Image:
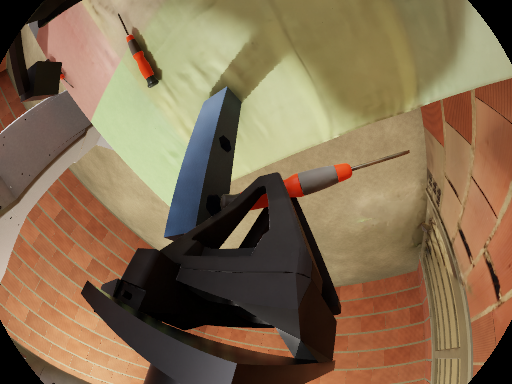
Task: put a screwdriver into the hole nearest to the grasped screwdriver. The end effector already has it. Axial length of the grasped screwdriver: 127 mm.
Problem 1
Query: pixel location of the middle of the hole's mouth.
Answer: [215, 206]
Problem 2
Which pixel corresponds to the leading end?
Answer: [224, 206]
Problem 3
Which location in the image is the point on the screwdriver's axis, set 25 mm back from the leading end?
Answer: [258, 197]
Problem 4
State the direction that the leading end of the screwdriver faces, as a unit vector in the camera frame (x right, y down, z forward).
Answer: [-0.91, 0.28, 0.31]
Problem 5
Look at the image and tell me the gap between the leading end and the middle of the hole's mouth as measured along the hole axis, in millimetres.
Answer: 8
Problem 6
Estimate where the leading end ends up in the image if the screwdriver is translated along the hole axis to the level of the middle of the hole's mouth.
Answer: [216, 209]
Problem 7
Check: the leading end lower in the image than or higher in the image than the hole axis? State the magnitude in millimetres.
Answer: 2 mm lower
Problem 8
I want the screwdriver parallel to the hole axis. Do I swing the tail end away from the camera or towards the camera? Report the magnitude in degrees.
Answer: 12° towards
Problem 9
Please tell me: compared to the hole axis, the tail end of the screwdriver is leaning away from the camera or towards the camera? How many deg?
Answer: 12° away
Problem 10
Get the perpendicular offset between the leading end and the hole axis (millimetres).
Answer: 2
